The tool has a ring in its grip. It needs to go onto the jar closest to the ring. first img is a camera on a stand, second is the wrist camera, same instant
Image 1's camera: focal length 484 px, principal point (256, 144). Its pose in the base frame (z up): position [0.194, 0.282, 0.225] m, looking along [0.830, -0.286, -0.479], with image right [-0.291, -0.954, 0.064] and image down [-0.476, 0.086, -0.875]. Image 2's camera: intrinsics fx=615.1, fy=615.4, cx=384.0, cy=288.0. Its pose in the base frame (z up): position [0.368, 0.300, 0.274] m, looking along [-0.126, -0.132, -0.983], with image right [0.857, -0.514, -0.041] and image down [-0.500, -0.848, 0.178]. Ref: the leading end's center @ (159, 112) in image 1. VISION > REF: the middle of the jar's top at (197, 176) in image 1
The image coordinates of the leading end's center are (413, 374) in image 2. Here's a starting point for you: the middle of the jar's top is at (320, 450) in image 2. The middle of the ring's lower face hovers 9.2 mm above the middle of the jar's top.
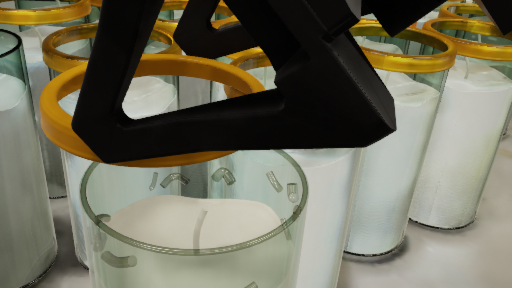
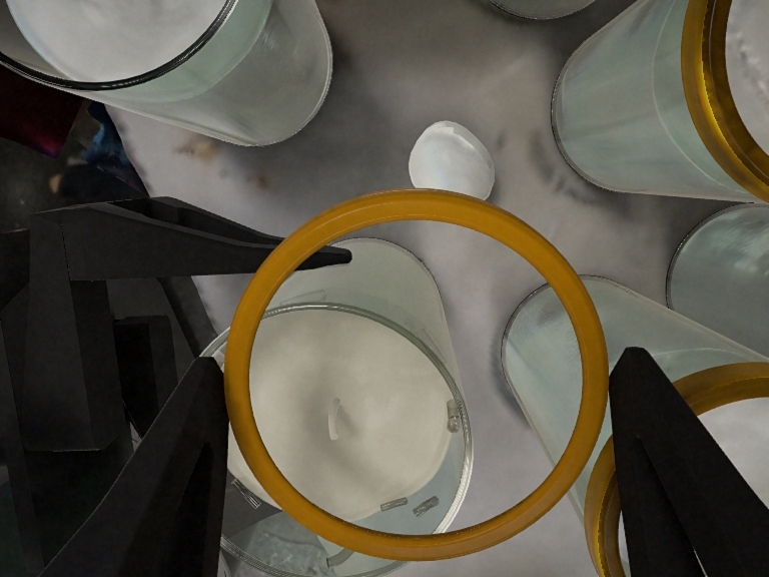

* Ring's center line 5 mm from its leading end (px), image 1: (159, 98)
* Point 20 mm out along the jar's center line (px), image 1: (197, 118)
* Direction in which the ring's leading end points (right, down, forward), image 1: [-0.06, 0.88, 0.47]
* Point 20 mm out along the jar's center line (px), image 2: (306, 495)
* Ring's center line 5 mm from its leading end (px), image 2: (414, 381)
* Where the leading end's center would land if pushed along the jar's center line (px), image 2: (413, 360)
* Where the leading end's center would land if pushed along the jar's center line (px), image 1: (160, 135)
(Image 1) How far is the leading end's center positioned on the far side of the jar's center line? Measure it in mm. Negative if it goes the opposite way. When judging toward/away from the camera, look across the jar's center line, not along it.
27.7
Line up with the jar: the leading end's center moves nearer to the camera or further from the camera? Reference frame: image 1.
Nearer
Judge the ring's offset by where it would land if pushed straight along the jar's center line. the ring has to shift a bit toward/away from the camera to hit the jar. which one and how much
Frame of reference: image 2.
away, 25.1 mm
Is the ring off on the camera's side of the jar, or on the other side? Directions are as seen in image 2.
the camera's side
